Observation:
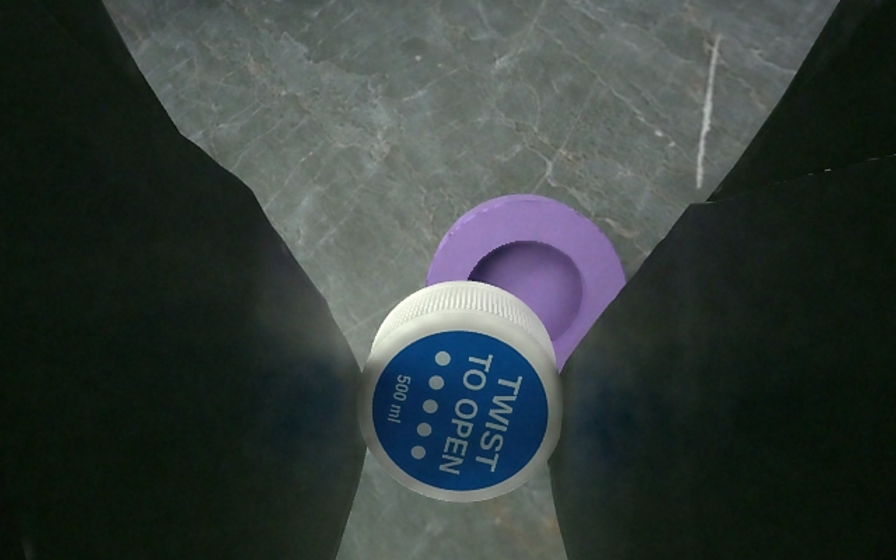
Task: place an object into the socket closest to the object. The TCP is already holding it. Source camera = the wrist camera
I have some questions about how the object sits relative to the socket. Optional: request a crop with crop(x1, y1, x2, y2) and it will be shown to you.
crop(240, 140, 660, 560)
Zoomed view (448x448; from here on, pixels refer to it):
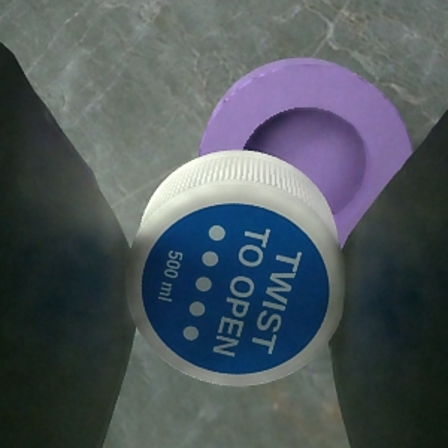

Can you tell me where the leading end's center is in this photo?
(237, 244)

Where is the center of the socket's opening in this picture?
(304, 173)

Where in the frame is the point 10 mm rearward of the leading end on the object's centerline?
(236, 273)

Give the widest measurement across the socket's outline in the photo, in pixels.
134 px

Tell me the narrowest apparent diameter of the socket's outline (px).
128 px

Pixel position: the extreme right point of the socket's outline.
(372, 174)

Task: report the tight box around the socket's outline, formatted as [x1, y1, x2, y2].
[238, 107, 372, 235]

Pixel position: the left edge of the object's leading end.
(140, 242)

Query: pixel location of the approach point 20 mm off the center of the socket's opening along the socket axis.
(311, 197)

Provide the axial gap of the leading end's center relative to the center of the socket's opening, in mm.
58.7 mm

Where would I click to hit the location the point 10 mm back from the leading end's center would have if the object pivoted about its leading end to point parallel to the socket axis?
(235, 271)

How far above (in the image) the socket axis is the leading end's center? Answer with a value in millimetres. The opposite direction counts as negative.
4.0

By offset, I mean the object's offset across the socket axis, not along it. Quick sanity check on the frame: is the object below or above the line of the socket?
Above

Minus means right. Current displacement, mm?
15.0 mm

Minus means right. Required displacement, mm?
-15.0 mm

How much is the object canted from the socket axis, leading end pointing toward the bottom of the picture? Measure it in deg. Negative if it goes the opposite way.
-2

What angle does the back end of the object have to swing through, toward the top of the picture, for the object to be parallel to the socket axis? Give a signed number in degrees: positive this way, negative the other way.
2
